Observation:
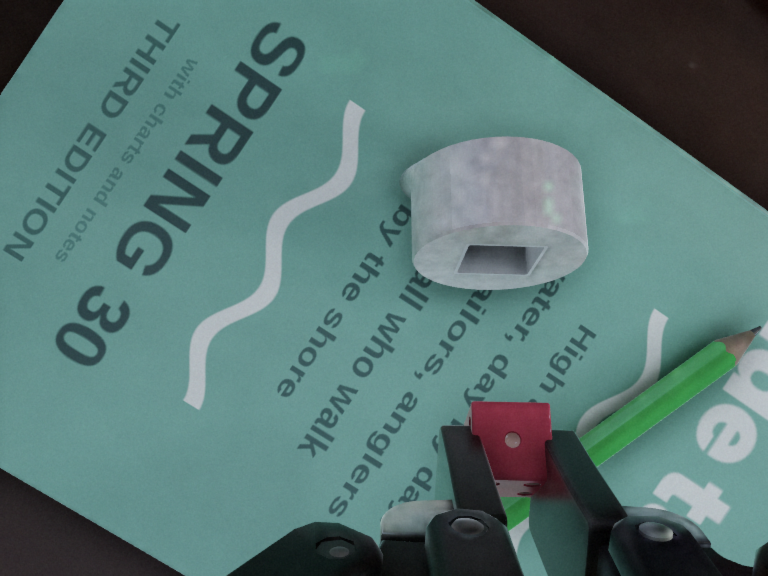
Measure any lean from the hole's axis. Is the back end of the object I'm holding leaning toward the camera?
Yes.

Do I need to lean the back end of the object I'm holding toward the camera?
No.

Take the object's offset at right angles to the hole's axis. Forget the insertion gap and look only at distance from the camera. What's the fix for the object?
Move it away from the camera.
